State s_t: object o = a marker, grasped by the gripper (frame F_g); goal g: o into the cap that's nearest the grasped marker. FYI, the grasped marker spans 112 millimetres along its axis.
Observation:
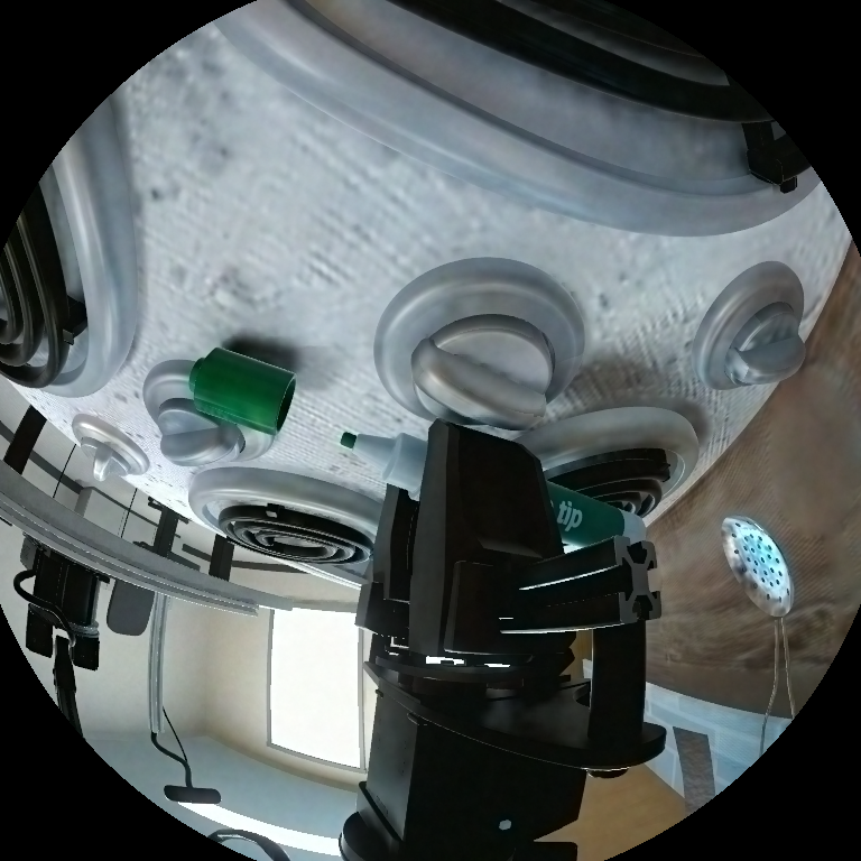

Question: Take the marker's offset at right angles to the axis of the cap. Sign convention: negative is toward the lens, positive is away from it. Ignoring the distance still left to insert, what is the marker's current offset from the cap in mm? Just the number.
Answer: -3.3
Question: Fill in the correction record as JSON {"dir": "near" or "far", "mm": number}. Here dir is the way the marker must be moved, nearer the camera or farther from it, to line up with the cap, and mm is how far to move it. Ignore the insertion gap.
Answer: {"dir": "far", "mm": 3.3}
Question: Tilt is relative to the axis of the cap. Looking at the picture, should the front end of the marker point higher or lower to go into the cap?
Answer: lower
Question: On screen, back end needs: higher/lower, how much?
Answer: Higher, 3°
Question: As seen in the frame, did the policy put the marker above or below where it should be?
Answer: Below
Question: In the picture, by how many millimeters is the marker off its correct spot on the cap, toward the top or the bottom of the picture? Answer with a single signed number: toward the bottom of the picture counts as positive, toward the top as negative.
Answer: +3.4 mm
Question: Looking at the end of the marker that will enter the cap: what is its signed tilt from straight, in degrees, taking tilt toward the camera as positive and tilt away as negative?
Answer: -2°
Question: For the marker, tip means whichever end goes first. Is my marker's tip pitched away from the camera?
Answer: Yes.
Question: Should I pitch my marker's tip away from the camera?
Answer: No.
